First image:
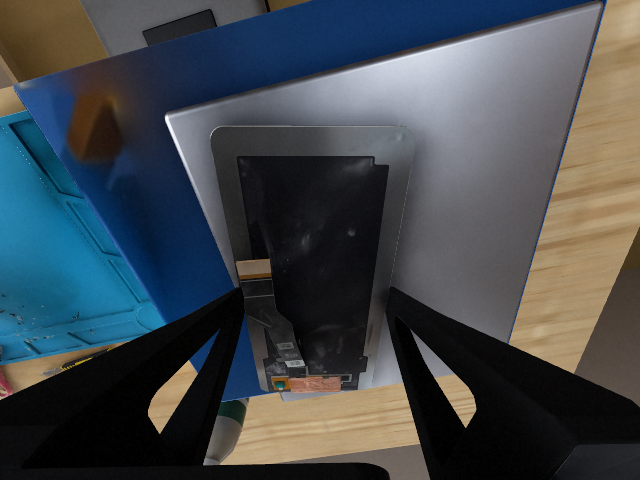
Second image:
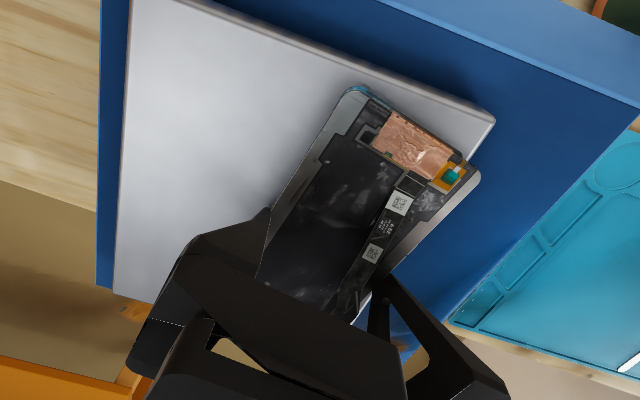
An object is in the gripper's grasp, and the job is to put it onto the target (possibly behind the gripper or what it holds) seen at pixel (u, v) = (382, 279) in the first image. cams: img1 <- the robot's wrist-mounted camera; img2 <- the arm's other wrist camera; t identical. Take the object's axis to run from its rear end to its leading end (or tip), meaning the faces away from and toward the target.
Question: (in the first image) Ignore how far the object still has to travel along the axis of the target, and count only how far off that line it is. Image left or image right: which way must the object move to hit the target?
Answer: Image right

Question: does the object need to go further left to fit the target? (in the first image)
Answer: no

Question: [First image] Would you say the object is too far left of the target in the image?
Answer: Yes

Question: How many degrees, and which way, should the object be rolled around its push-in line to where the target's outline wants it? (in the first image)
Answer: 10° counterclockwise.
